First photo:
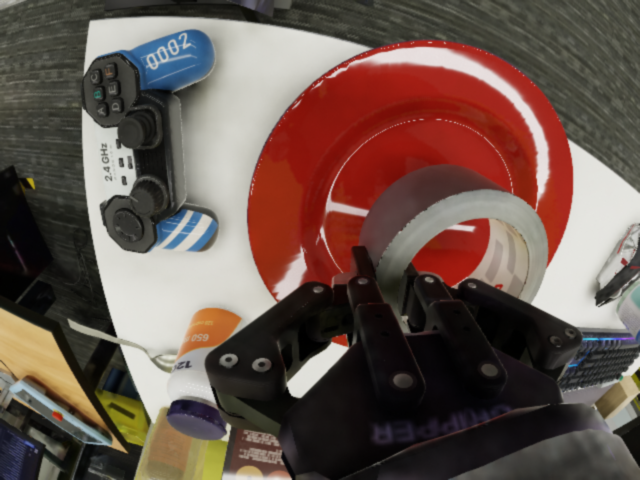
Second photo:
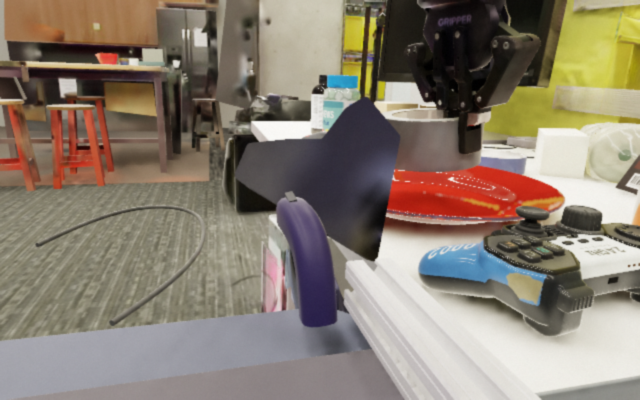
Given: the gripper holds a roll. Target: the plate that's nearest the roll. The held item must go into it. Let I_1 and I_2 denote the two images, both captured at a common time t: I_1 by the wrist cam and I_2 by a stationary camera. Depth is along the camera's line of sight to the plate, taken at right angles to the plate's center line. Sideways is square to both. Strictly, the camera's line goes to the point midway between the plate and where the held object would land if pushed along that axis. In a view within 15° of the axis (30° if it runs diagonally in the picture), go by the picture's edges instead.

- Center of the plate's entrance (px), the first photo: (432, 237)
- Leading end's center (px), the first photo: (438, 244)
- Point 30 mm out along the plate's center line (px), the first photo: (447, 261)
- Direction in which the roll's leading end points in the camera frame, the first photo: [-0.01, -0.44, 0.90]
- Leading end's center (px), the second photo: (427, 159)
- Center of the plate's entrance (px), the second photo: (428, 180)
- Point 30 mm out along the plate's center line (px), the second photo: (431, 152)
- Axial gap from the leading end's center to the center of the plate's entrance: 23.7 mm
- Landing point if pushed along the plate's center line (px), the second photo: (425, 182)
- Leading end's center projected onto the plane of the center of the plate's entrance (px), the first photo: (427, 226)

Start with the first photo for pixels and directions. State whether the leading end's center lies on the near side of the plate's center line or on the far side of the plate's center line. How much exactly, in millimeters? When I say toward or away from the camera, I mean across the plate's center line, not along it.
Near side, 10.6 mm

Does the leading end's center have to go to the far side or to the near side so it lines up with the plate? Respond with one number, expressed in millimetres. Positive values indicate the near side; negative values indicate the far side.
-10.6

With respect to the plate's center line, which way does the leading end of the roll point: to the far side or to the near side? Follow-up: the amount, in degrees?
Far side, 4 deg

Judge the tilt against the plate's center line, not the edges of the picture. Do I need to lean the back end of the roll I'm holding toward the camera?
No.

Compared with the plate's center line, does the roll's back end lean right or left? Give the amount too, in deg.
Right, 3 deg

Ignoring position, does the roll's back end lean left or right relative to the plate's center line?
Right

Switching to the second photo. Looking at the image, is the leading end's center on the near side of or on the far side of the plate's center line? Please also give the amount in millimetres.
Near side, 10.3 mm

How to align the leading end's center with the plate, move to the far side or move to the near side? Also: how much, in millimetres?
Far side, 10.3 mm
